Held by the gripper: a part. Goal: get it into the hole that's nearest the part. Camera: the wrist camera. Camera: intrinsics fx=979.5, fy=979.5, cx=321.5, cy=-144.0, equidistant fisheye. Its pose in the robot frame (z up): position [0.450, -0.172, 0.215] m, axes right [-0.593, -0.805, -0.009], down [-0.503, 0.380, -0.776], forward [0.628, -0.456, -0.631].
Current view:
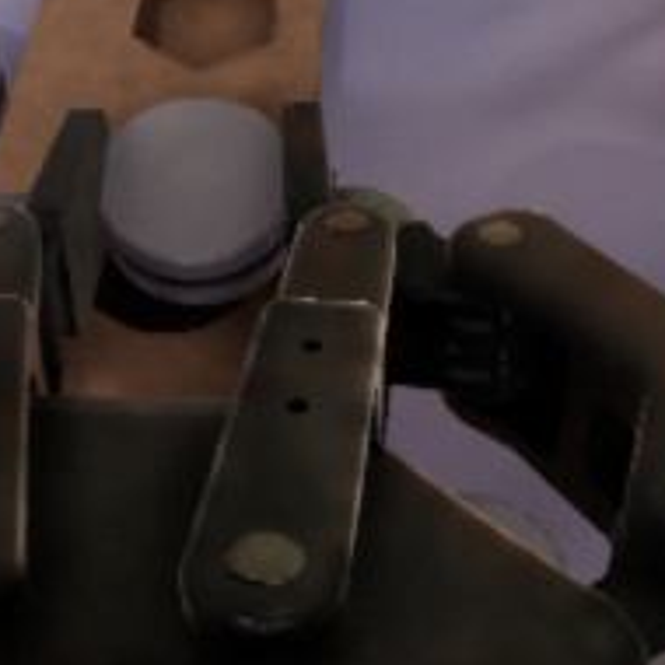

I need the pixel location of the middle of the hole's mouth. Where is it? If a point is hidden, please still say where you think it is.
(168, 245)
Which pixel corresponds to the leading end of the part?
(201, 224)
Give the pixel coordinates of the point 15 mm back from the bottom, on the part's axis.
(193, 176)
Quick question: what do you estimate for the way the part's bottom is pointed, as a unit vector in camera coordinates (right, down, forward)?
[0.00, 0.81, 0.59]
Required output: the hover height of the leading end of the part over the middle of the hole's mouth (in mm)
4 mm
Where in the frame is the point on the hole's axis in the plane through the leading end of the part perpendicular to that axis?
(166, 235)
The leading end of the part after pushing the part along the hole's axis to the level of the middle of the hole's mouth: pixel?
(204, 234)
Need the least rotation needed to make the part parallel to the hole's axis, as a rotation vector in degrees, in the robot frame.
[-2, -2, 0]
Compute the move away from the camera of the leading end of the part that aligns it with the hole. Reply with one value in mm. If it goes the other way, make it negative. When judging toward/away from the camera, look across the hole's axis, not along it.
-1
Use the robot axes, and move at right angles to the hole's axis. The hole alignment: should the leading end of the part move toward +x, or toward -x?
+x
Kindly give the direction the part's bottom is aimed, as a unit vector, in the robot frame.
[-0.04, 0.04, -1.00]
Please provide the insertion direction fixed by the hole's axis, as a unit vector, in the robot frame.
[0.00, 0.00, -1.00]
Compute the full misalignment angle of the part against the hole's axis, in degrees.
3.0°
